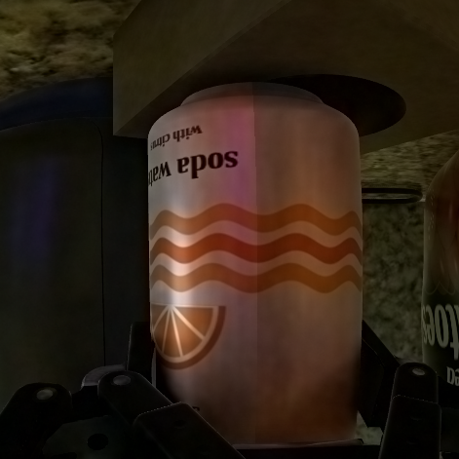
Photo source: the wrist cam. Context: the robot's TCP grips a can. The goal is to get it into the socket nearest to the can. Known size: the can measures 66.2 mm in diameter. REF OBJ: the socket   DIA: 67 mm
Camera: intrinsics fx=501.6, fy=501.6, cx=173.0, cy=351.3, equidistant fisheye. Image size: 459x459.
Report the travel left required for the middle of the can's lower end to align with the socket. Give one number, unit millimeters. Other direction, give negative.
-20

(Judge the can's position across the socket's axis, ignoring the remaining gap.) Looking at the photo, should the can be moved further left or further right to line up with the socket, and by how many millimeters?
Further right, 20 mm

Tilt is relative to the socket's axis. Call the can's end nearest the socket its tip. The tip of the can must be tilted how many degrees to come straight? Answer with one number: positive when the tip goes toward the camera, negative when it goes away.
-3°

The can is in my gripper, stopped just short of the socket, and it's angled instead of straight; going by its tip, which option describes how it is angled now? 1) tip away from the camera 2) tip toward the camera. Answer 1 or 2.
2

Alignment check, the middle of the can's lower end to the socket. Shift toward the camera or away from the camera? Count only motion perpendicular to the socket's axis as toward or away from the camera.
away

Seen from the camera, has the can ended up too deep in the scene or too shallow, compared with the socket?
Too shallow

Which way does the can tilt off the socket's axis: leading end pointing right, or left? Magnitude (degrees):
2° right
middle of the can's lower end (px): (252, 107)
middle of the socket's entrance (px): (311, 114)
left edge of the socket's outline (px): (216, 119)
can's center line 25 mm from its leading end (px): (254, 182)
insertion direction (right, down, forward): [-0.03, -0.99, -0.10]
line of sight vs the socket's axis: 69°
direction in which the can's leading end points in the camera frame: [-0.01, -0.99, -0.15]
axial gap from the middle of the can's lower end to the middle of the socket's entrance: 3 mm
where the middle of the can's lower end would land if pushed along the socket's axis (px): (251, 98)
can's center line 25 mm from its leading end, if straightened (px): (256, 181)
